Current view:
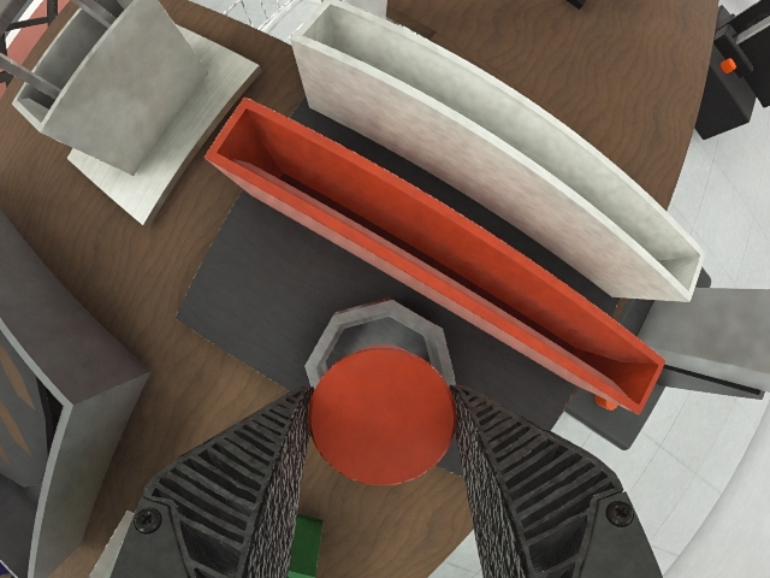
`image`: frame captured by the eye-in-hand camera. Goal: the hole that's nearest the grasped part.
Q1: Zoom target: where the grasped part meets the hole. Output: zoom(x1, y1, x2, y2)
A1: zoom(210, 270, 480, 540)
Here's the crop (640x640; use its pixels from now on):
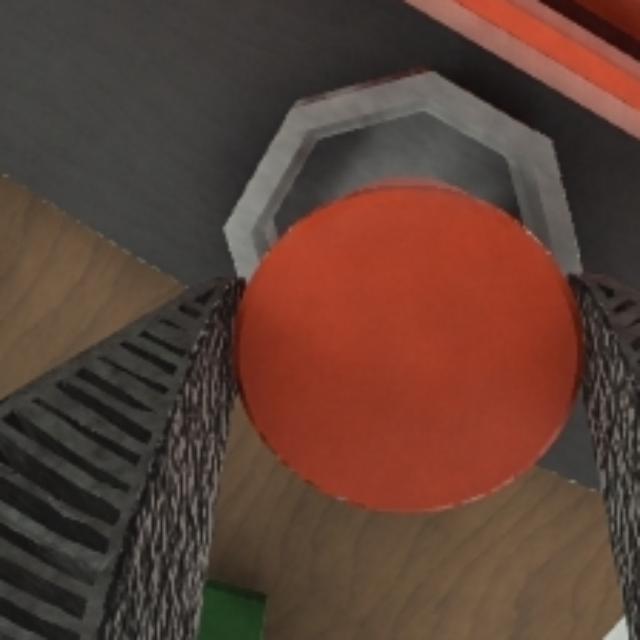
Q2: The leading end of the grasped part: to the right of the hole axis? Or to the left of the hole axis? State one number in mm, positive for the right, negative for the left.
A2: 0
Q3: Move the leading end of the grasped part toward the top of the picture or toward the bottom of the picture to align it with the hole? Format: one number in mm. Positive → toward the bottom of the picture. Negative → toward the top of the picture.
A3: -2
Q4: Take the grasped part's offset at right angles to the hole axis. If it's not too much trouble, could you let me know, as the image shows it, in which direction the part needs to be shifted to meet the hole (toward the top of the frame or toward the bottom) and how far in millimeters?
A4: Toward the top of the frame, 2 mm
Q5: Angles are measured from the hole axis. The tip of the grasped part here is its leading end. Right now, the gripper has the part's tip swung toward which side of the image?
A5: Right
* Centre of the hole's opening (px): [405, 252]
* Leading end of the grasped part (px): [407, 281]
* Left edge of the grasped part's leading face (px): [299, 280]
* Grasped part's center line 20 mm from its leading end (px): [407, 325]
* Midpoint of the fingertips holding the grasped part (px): [406, 291]
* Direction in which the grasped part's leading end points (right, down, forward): [-0.01, -0.02, 1.00]
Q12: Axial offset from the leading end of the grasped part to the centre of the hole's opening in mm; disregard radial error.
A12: Can't tell exactly from nearly end-on: about 7 to 23 mm. A side view would settle it.
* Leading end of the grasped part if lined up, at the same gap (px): [408, 269]
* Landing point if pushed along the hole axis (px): [404, 264]
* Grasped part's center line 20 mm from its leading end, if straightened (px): [416, 325]
